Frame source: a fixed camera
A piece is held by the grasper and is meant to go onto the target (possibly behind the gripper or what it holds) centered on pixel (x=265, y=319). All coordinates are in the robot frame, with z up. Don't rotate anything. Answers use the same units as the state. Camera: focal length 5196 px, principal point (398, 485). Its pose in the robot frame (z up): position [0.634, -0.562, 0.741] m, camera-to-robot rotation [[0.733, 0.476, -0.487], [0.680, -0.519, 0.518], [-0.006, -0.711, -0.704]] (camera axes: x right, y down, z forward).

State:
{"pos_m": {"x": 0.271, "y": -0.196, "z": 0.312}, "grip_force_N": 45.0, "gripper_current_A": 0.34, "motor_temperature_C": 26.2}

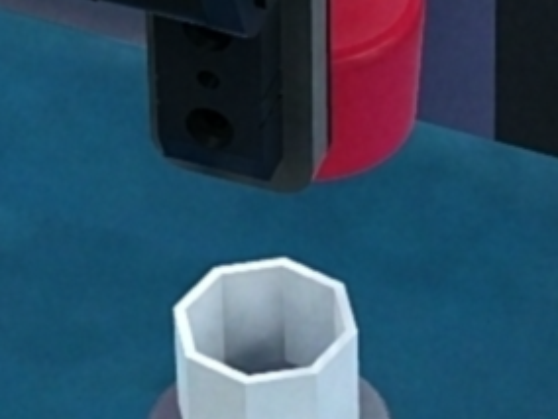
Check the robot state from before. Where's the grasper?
{"x": 0.271, "y": -0.196, "z": 0.312}
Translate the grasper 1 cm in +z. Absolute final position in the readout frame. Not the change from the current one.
{"x": 0.271, "y": -0.196, "z": 0.322}
